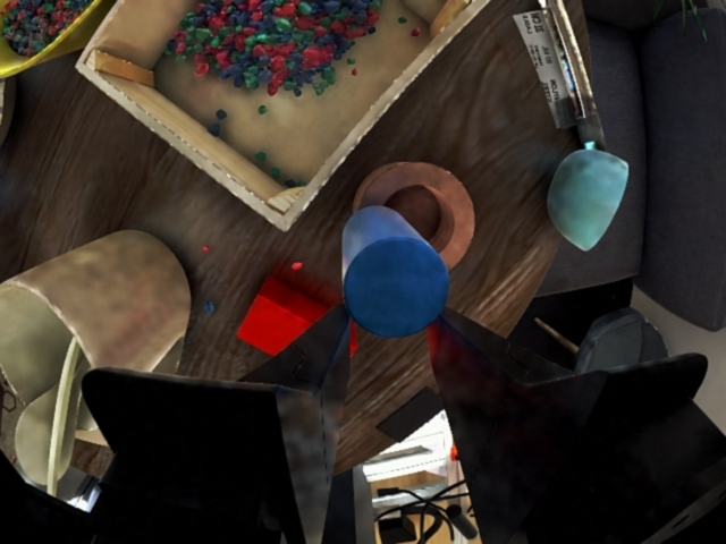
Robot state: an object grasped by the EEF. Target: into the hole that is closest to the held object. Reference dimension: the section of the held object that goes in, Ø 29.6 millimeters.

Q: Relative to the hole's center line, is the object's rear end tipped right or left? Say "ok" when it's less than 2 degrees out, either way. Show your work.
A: Leading end at (376, 239)
50 mm back along its center line: (393, 277)
If it were straight, that would be at (391, 275)
The difference has a component of 1.2 px right
At about 3.36 px/mm, that's 1.2 / 3.36 = 0.4 mm
Its rear end leans asin(0.4 / 50) = 0° that way
=> ok

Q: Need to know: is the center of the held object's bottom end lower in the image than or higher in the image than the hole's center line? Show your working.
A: Leading end at (376, 239), hole at (417, 224)
Gap along the axis ≈ 3.6 mm
Pushed straight in, it lands at (375, 237)
Its miss has a component of 13.4 px toward the bottom of the picture
Scale that way ≈ 2.21 px/mm
Offset = 13.4 / 2.21 = 6.1 mm
=> Lower

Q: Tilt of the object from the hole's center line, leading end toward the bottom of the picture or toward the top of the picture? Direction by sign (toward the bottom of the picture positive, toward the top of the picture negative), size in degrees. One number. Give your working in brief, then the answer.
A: Leading end at (376, 239)
50 mm back along its center line: (393, 277)
If it were straight, that would be at (391, 275)
The difference has a component of 1.9 px toward the bottom of the picture
At about 3.22 px/mm, that's 1.9 / 3.22 = 0.6 mm
Its rear end leans asin(0.6 / 50) = 1° that way, so its leading end points toward the top of the picture
=> -1
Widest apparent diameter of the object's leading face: 68 px
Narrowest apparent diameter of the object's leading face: 66 px
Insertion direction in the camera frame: [-0.06, -0.31, 0.95]
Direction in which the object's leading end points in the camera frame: [-0.06, -0.32, 0.95]
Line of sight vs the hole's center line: 16 degrees
